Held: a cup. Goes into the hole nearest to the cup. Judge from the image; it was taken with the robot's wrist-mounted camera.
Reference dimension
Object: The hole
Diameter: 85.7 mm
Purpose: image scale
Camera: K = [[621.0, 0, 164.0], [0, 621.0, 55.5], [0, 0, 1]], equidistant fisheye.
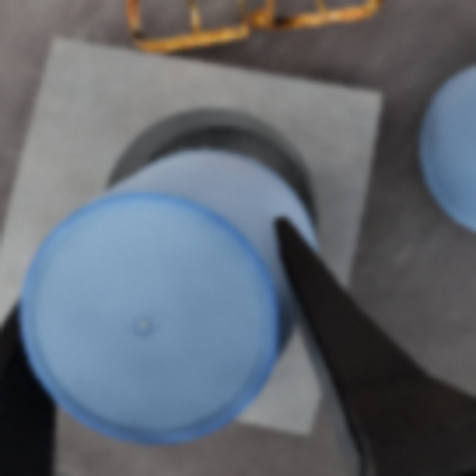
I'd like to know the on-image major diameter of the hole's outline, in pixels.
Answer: 218 px
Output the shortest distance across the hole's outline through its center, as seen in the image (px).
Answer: 214 px
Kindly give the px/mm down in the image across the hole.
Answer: 2.5
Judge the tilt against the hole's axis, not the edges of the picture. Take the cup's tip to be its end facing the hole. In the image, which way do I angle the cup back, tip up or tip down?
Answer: Tip down
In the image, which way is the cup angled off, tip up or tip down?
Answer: Tip up
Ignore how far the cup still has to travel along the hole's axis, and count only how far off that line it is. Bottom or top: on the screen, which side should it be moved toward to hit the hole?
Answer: top
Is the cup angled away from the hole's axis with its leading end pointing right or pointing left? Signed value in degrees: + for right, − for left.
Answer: -0.3
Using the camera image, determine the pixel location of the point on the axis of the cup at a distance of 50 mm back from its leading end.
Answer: [184, 281]
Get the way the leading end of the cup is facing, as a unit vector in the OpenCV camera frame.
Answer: [0.18, 0.20, 0.96]
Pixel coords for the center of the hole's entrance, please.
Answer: [208, 215]
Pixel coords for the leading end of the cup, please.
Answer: [204, 260]
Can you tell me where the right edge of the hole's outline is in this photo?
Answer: [318, 211]
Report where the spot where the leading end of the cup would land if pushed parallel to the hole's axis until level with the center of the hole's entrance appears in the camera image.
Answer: [207, 259]
